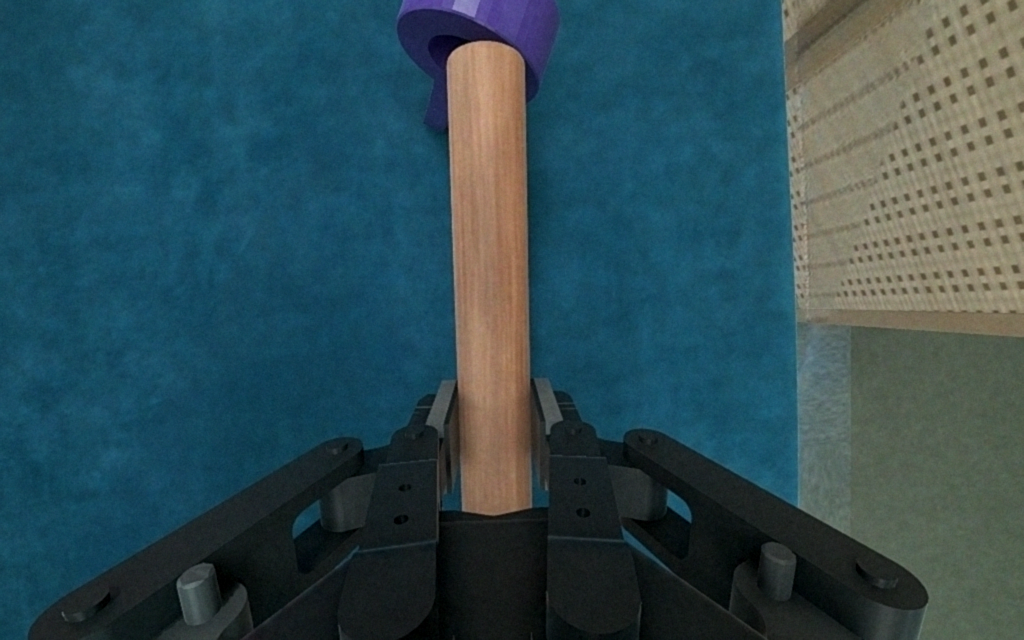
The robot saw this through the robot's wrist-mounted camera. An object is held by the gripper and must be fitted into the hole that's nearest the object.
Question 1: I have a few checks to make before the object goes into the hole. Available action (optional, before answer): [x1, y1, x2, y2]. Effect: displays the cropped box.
[240, 30, 610, 400]
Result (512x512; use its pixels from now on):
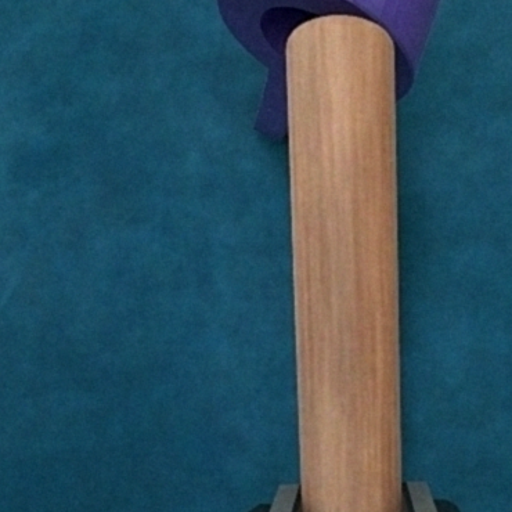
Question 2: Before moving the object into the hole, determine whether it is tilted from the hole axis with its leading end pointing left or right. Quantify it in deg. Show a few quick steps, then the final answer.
Leading end at (340, 39)
50 mm back along its center line: (345, 260)
If it were straight, that would be at (271, 246)
The difference has a component of 75.3 px right
At about 4.3 px/mm, that's 75.3 / 4.3 = 17.5 mm
Its tail end leans asin(17.5 / 50) = 20° that way, so its leading end points left
So: 20° left
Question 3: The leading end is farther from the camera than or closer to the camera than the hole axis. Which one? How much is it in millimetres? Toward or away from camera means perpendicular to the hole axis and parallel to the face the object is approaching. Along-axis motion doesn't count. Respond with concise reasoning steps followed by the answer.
Leading end at (340, 39), hole at (316, 48)
Gap along the axis ≈ 4.8 mm
Pushed straight in, it lands at (346, 19)
Its miss has a component of 40.1 px closer to the camera
Scale that way ≈ 2.13 px/mm
Offset = 40.1 / 2.13 = 18.8 mm
So: 18.8 mm closer
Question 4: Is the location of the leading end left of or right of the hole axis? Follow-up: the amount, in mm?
4.6 mm right
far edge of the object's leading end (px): (331, 63)
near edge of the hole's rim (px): (325, 18)
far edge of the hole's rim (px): (308, 74)
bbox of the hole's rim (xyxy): [259, 6, 371, 84]
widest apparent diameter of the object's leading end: 104 px
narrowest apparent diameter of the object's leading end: 53 px
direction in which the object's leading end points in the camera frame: [-0.02, -0.99, -0.10]
